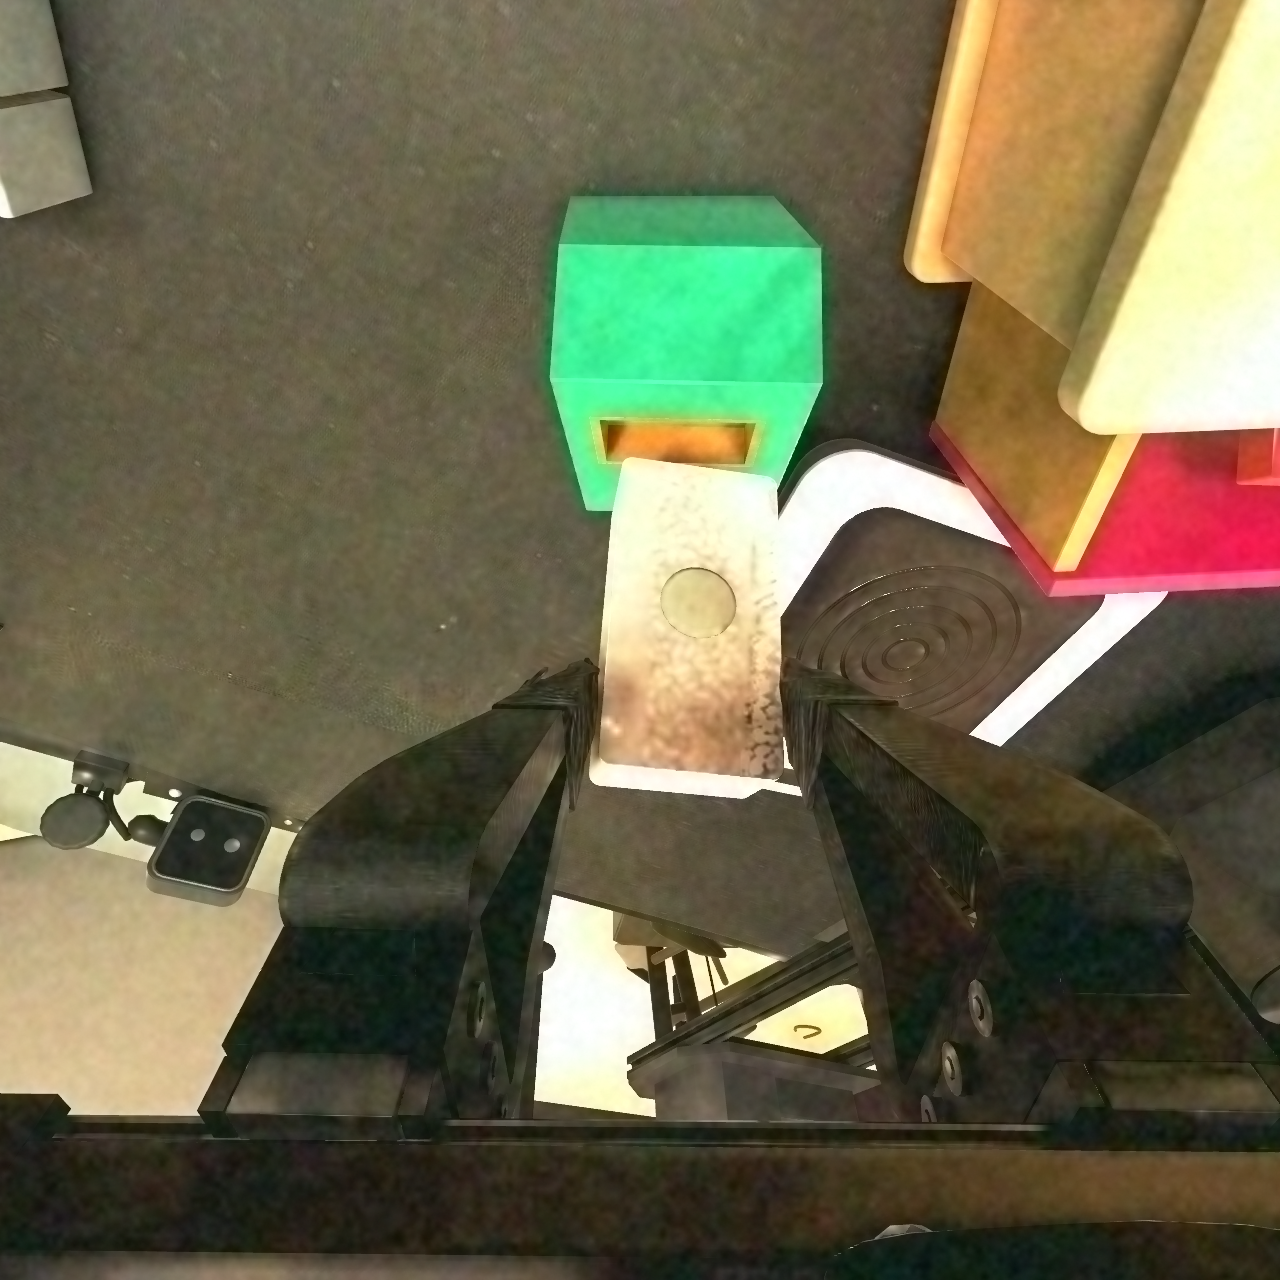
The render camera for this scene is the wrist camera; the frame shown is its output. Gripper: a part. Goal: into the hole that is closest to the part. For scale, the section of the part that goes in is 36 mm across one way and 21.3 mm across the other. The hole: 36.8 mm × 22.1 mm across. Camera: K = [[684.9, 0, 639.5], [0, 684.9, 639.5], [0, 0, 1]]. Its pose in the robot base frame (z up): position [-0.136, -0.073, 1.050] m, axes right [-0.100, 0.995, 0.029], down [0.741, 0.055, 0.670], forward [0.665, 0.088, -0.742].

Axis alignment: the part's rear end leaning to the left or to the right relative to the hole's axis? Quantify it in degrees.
left, 1 deg

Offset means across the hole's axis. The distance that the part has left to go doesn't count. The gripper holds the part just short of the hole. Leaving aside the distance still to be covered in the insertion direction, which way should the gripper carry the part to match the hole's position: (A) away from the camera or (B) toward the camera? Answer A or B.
A

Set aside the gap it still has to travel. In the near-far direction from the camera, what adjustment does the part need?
Move it farther from the camera.

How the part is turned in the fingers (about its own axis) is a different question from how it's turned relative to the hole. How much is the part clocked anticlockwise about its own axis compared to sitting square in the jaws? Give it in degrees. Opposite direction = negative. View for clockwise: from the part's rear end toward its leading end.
-9

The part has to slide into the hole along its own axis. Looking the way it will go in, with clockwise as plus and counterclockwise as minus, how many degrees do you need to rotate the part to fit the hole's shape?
-10°

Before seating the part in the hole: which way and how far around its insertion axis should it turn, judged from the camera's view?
counterclockwise 10°

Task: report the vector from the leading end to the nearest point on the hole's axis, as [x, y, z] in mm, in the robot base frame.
[2.8, -3.5, -2.2]

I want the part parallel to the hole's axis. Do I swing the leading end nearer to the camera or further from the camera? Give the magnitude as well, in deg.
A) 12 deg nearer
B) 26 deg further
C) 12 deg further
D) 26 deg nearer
A

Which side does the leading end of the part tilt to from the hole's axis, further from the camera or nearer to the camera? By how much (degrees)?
further, 12 deg

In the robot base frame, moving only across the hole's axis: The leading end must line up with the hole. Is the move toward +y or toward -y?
-y

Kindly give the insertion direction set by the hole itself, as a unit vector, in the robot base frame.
[-0.61, 0.00, -0.79]

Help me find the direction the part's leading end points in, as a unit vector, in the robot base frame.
[-0.43, 0.05, -0.90]

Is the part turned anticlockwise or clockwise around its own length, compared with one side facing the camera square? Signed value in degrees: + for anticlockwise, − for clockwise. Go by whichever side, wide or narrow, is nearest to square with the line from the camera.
-11

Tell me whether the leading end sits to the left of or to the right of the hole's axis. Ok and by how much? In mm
right, 4.0 mm
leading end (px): (691, 492)
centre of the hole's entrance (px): (676, 443)
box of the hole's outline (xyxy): [599, 419, 756, 464]
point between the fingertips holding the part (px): (685, 672)
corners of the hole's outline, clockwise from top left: (599, 419), (756, 423), (744, 464), (606, 461)
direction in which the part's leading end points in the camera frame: [0.06, -0.92, 0.39]
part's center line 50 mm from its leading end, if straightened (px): (685, 698)
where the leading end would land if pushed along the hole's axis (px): (692, 438)
